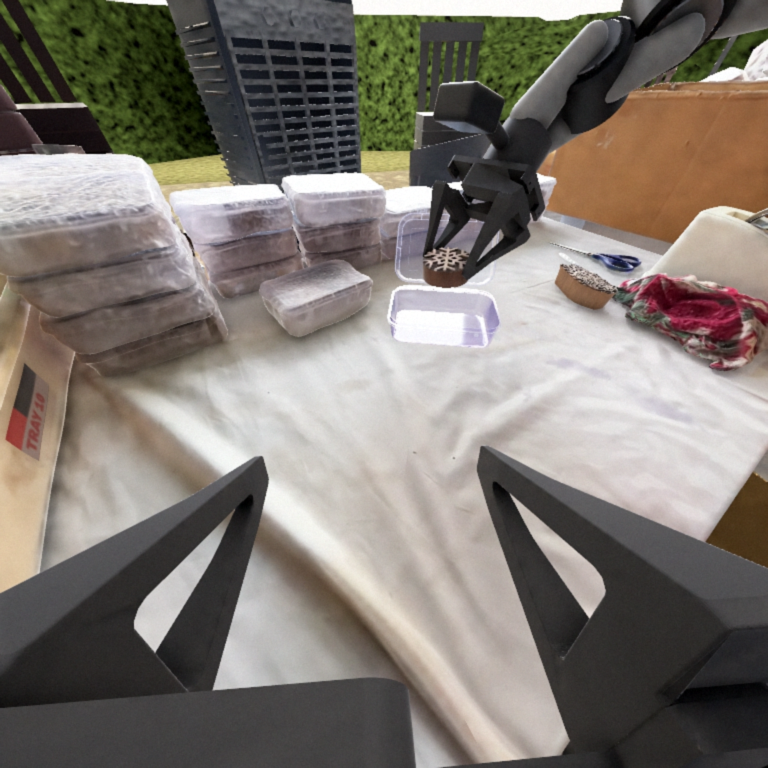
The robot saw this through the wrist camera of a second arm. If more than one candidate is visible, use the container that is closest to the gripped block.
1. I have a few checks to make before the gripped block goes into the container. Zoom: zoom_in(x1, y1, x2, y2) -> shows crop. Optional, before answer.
zoom_in(370, 200, 560, 390)
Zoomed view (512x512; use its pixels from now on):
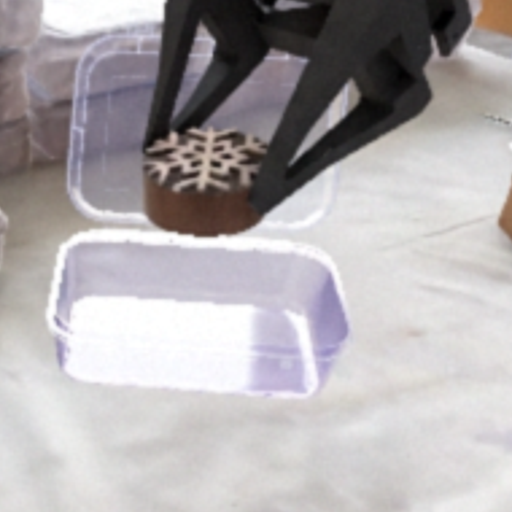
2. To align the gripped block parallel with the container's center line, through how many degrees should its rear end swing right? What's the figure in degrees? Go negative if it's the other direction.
+7.7
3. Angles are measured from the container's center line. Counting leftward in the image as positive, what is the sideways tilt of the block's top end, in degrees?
7.7°
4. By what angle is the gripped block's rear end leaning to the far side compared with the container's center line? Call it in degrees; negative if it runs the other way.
-3.5
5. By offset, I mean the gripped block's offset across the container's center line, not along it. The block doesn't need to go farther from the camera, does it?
No, it doesn't.
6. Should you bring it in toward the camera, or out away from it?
In toward the camera
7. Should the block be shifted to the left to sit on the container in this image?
No
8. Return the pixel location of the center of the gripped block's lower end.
(203, 206)
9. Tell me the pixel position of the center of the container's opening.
(198, 284)
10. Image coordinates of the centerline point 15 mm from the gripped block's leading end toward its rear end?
(204, 175)
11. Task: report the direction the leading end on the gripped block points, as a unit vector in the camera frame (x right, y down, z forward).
[0.14, 0.64, 0.76]
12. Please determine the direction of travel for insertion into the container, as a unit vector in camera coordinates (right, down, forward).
[0.00, 0.67, 0.75]
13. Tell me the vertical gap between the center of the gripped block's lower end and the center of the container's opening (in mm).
27.4
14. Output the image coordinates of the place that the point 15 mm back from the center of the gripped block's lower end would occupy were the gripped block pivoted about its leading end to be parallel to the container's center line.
(208, 174)
